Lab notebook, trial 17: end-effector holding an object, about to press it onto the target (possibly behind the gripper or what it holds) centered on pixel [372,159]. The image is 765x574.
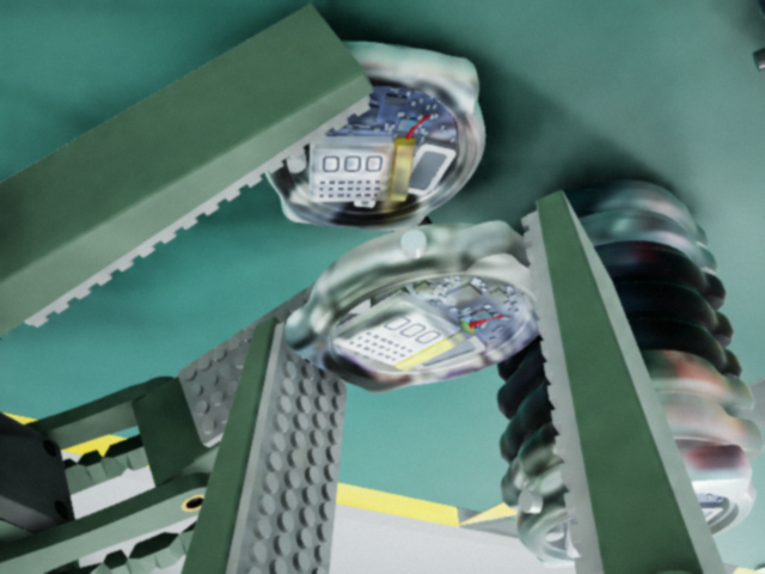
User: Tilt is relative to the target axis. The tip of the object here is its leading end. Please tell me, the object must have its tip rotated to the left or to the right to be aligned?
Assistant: To the right.
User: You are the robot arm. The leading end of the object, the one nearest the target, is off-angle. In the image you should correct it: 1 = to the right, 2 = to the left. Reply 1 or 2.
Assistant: 1
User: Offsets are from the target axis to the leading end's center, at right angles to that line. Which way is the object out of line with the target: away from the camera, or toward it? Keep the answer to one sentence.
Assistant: It is out of line away from the camera.
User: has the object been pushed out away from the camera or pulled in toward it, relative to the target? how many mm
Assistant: pushed out away from the camera, 7 mm
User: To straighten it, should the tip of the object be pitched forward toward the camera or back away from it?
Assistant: The tip should be pitched back away from the camera.
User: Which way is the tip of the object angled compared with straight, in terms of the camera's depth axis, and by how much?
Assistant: Toward the camera, 3°
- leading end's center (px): [424, 290]
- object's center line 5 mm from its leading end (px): [428, 313]
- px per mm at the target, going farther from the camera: 3.5
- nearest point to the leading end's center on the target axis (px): [387, 274]
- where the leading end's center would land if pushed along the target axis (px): [406, 177]
